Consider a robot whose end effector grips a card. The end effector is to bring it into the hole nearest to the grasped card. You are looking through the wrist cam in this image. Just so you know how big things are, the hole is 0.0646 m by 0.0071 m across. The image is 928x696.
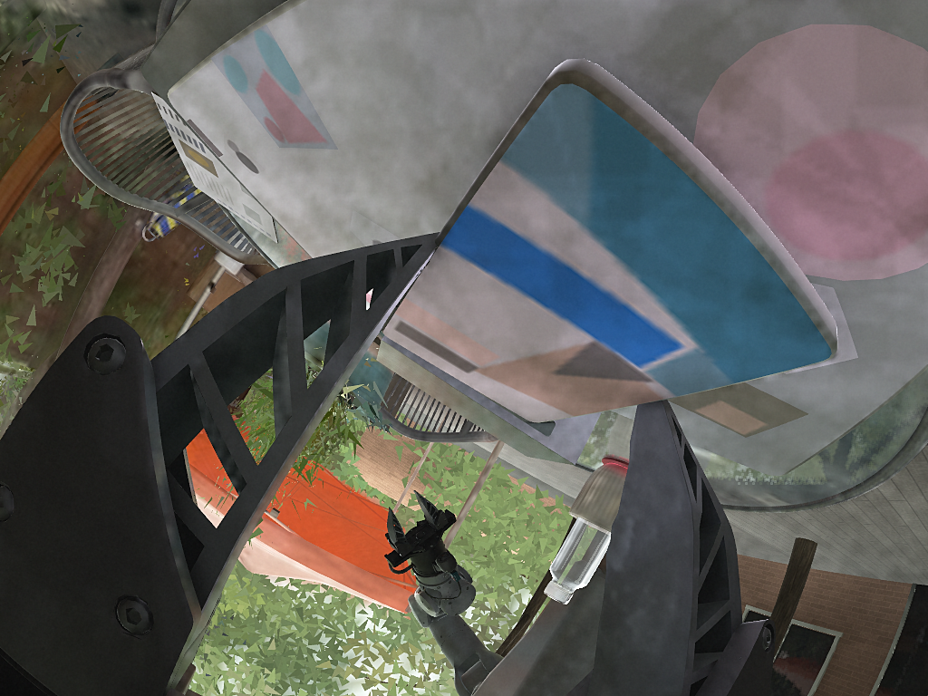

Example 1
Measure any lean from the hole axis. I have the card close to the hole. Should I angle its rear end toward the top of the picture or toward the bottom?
Bottom
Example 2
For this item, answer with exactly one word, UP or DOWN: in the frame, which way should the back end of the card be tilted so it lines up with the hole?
DOWN
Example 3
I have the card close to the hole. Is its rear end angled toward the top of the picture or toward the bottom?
Top
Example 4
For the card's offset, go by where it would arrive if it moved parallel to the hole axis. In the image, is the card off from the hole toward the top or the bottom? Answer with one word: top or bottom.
top
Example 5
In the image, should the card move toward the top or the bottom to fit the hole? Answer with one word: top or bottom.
bottom
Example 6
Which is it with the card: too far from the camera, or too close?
Too close to the camera, 13 mm.
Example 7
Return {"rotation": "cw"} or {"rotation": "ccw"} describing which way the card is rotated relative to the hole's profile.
{"rotation": "ccw"}
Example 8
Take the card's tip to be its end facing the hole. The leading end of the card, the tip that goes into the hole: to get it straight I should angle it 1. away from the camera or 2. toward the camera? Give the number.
1
